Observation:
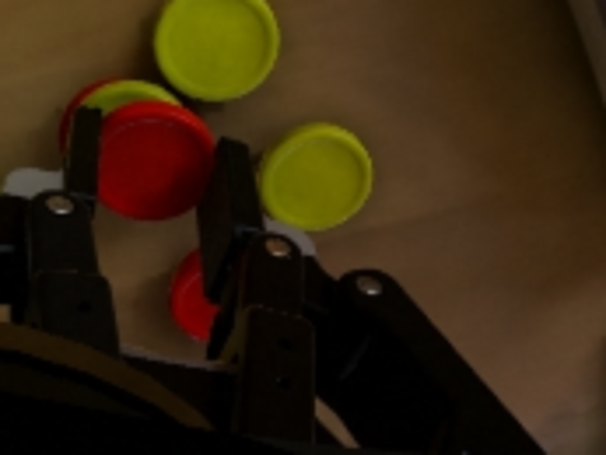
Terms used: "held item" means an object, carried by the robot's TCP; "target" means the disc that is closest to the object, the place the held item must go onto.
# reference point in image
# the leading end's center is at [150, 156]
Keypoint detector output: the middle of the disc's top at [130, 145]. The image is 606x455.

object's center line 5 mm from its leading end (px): [150, 167]
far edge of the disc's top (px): [129, 199]
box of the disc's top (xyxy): [67, 88, 192, 199]
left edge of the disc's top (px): [67, 143]
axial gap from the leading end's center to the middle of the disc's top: 10.0 mm
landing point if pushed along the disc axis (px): [150, 138]
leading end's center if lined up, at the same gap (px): [129, 163]
